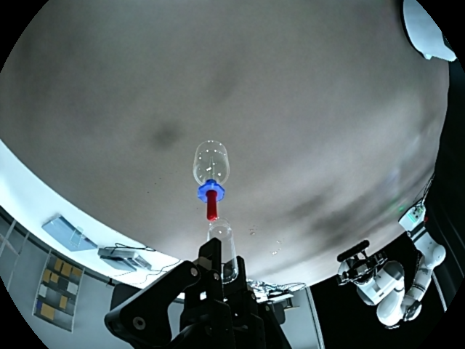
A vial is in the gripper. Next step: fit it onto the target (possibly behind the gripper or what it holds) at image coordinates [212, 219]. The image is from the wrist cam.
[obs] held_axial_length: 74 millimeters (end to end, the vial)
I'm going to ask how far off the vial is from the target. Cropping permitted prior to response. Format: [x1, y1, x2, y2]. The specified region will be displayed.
[170, 160, 270, 260]
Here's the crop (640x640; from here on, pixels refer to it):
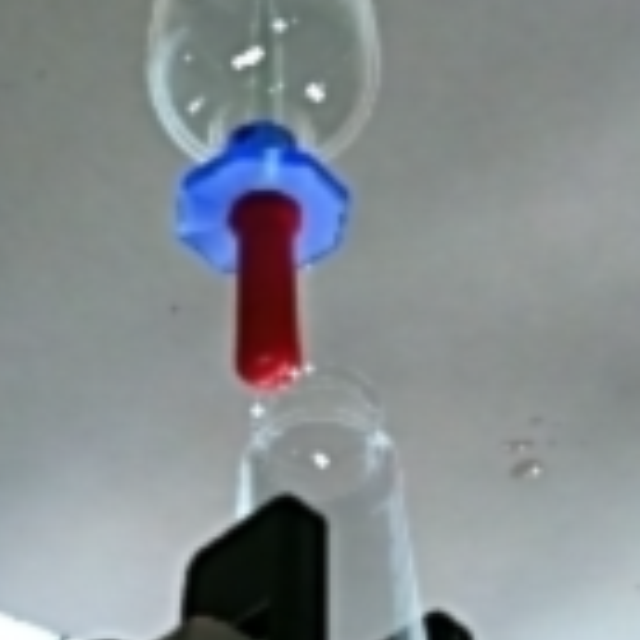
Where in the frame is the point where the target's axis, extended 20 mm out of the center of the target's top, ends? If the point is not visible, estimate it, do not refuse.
(270, 475)
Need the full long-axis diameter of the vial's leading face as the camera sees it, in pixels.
129 px
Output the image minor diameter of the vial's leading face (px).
105 px
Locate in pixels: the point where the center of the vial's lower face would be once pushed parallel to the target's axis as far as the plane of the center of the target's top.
(316, 380)
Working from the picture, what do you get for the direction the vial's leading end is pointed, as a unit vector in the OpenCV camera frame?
[-0.08, -0.31, 0.95]
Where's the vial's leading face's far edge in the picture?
(318, 463)
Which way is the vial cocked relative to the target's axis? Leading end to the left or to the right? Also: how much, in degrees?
Right, 1.2°
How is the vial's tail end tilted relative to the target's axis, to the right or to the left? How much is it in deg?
Left, 1.2°
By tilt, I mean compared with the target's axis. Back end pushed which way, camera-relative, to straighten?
Away from the camera.
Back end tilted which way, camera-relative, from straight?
Toward the camera.
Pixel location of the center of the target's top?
(268, 382)
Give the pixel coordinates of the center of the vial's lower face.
(317, 412)
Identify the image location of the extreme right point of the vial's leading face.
(382, 410)
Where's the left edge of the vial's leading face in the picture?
(253, 414)
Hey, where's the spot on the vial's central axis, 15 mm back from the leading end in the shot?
(319, 462)
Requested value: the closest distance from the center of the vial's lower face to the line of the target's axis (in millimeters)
8.8 mm
